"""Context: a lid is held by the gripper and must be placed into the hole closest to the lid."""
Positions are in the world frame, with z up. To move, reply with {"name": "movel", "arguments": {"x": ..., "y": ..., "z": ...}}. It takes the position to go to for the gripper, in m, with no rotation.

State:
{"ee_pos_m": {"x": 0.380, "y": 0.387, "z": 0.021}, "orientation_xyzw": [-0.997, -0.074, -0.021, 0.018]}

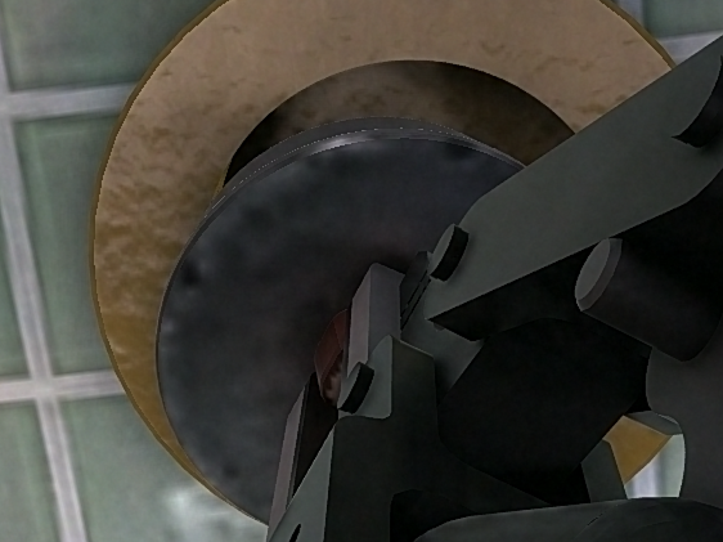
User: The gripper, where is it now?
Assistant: {"x": 0.380, "y": 0.387, "z": 0.021}
